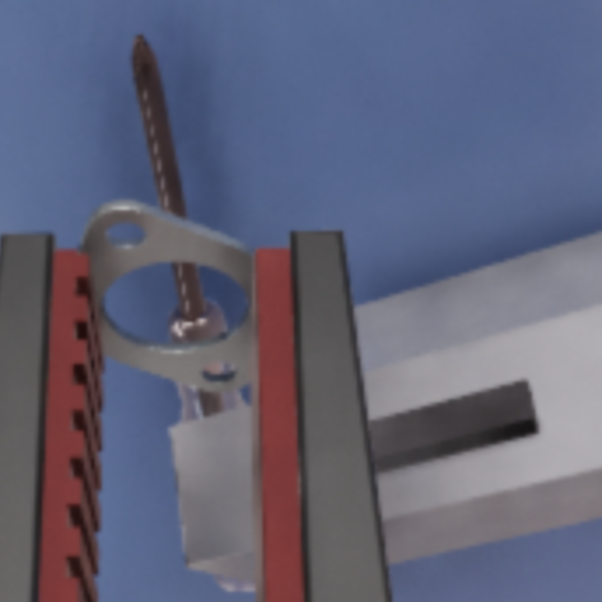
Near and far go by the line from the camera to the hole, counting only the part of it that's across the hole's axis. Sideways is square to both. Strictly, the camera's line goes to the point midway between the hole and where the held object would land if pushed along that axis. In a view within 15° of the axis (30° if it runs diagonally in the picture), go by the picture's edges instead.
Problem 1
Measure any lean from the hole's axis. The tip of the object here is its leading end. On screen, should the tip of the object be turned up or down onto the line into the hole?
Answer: up
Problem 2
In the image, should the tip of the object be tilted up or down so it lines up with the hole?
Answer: up
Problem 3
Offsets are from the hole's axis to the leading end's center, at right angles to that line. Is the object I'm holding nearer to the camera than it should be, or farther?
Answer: It's farther than it should be.
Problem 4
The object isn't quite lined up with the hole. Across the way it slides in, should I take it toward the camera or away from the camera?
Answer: toward
